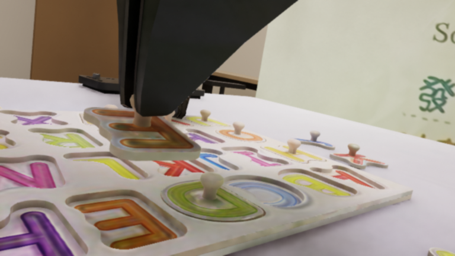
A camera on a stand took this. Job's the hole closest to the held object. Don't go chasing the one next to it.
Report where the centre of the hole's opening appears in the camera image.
(125, 214)
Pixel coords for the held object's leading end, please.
(139, 135)
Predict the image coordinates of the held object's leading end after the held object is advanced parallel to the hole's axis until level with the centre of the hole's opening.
(128, 216)
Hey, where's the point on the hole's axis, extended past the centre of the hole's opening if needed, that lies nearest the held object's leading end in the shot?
(135, 134)
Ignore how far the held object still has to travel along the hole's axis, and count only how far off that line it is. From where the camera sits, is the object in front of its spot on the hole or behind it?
in front
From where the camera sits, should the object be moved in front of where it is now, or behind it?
behind
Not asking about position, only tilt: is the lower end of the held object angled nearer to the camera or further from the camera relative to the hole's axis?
Further
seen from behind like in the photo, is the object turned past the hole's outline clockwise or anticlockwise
clockwise
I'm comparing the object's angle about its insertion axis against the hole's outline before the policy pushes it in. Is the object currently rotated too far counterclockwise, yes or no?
No.
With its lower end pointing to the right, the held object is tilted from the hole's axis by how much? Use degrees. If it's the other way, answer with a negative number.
-3
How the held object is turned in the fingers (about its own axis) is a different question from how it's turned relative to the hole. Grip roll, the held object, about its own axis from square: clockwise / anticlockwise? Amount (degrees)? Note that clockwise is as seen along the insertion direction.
Clockwise, 2°
